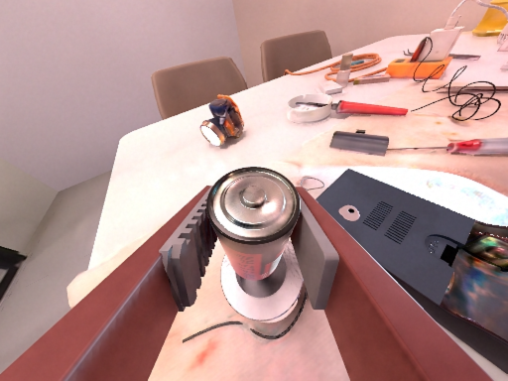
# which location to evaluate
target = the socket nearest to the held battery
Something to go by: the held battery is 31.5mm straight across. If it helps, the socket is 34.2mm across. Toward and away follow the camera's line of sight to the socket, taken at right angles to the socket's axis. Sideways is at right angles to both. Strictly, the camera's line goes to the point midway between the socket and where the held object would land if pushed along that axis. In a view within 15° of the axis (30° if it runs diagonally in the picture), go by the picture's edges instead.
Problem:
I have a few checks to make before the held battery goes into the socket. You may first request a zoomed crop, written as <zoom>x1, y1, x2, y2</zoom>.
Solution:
<zoom>130, 160, 290, 320</zoom>
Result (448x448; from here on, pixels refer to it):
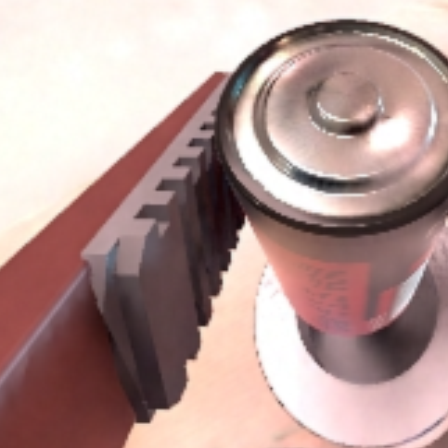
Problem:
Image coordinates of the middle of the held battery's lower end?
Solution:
[348, 256]
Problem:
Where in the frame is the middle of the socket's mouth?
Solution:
[365, 298]
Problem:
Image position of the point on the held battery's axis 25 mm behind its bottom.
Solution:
[347, 212]
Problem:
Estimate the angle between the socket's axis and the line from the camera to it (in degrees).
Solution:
17
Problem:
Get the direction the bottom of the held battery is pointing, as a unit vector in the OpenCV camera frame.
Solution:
[0.01, 0.63, 0.77]
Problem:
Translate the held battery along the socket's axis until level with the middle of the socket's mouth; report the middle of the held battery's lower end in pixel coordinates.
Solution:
[357, 276]
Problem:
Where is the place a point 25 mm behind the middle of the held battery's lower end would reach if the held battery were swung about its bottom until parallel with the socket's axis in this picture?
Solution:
[325, 207]
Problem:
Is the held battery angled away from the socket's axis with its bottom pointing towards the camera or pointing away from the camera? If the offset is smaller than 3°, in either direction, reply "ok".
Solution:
away
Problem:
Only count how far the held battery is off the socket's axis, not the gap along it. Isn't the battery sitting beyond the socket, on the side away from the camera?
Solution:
Yes
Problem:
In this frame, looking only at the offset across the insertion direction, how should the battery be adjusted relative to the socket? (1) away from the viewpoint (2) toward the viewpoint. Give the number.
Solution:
2
